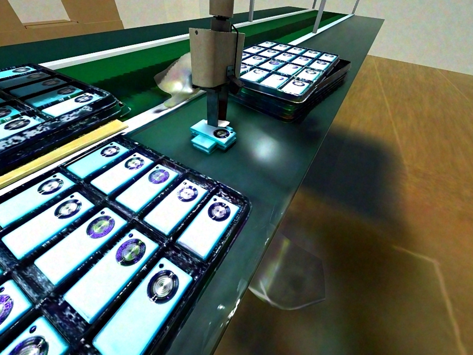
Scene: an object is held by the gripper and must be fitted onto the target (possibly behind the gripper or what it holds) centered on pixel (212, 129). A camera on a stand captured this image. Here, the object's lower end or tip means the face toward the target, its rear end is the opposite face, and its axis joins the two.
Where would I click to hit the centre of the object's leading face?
(217, 123)

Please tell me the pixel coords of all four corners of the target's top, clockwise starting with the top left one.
(189, 127), (203, 118), (236, 132), (223, 142)

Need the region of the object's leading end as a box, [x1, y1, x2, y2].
[204, 119, 229, 127]

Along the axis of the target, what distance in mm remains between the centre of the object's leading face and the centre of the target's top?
Can't tell exactly from this far: roughly 0 to 36 mm. A closer look would settle it.

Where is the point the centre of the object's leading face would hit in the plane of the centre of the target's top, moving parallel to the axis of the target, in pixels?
(217, 127)

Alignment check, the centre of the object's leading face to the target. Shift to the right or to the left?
left

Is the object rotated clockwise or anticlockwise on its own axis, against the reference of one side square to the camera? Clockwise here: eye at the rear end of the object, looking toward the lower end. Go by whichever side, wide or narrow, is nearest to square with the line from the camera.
clockwise

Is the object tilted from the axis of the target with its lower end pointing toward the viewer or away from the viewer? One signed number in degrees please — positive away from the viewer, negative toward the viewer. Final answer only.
-11

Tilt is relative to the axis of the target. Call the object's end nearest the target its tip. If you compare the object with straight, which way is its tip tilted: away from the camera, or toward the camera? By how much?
Toward the camera, 11 degrees

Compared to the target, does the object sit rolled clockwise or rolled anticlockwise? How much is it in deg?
6° anticlockwise

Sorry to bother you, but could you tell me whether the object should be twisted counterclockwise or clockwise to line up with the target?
Clockwise

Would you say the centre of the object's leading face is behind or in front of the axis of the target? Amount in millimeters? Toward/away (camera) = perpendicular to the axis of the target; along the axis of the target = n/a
Unclear from this view: probably between 9.0 mm behind and 28.0 mm behind. I'd look again from closer, or from another side.
